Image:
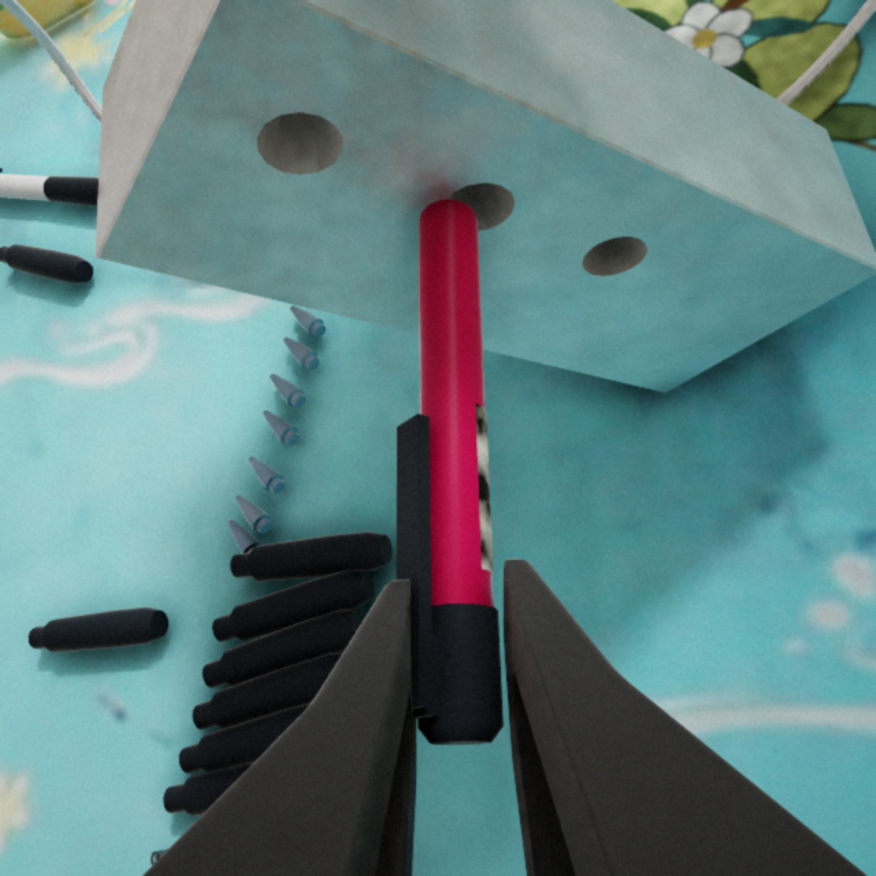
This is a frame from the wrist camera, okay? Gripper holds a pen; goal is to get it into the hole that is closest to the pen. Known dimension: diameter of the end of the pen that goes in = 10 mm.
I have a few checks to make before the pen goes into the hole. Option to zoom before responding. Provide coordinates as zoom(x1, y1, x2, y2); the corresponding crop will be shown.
zoom(300, 130, 610, 440)
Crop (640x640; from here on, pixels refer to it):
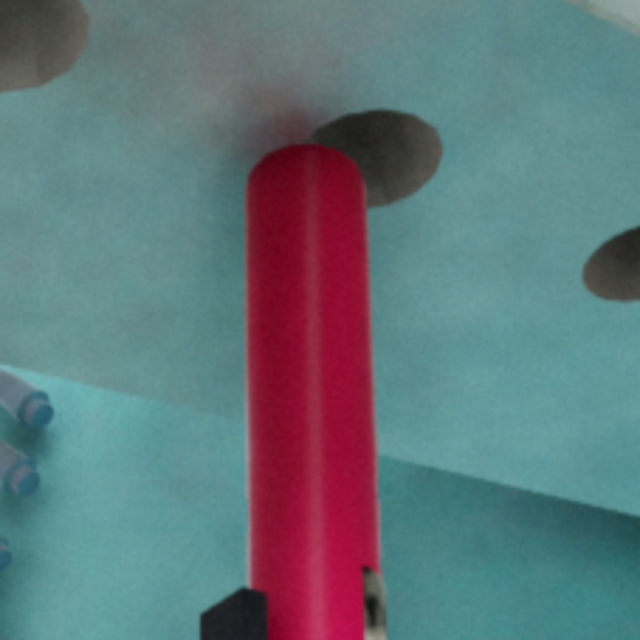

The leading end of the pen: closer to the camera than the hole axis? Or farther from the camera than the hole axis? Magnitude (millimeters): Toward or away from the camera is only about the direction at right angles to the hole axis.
2.2 mm closer

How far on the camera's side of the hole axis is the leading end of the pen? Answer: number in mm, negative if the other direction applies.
2.2

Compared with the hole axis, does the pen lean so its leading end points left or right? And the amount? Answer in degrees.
6 deg right

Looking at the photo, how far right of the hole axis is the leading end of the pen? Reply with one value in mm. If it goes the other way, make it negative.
-5.4

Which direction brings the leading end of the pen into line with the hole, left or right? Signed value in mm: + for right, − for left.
5.4

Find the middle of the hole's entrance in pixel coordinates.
[367, 162]

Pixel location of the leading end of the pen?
[304, 180]

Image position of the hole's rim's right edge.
[443, 147]

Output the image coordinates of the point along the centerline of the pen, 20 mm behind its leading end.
[310, 389]

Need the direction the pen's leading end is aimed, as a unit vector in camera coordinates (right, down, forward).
[-0.02, -0.92, 0.40]

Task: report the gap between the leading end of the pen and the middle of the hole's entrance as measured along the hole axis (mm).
2.3

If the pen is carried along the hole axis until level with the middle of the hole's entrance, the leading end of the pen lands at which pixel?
[301, 157]

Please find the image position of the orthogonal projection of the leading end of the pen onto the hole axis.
[371, 184]
